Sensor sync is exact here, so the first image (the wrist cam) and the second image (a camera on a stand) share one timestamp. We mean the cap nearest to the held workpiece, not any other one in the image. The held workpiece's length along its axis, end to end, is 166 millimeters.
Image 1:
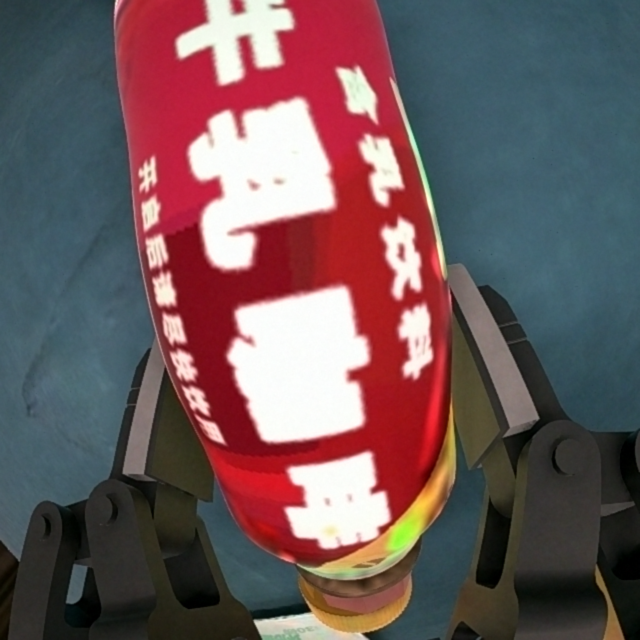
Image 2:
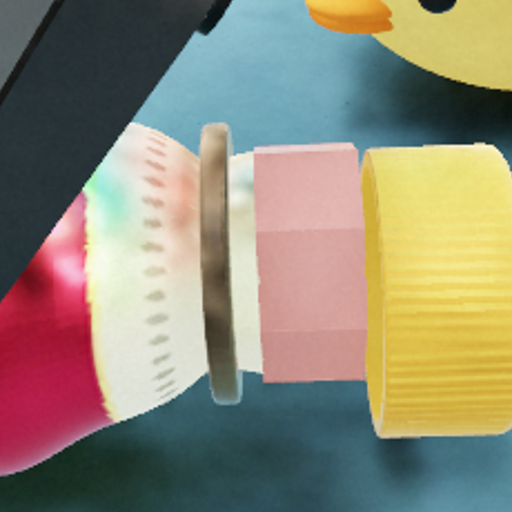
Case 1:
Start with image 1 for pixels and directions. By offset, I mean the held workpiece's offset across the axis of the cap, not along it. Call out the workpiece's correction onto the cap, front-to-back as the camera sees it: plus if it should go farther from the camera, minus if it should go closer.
+4 mm
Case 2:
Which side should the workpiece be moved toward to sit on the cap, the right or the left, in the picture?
left
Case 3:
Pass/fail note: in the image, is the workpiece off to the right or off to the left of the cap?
Off to the right
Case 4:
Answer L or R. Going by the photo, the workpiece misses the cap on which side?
R
